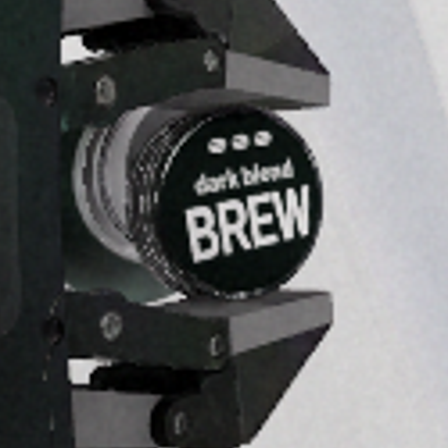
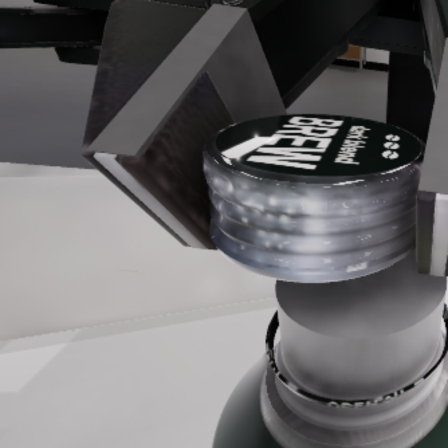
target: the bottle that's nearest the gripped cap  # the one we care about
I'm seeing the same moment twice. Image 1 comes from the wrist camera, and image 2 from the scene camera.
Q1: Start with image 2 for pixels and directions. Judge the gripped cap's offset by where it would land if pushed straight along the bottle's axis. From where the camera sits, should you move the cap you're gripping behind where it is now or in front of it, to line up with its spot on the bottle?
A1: In front
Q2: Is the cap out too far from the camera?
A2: Yes
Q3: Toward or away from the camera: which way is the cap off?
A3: Away from the camera
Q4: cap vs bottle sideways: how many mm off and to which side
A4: 7 mm, left
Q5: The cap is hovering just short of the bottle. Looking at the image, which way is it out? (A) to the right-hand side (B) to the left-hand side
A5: B
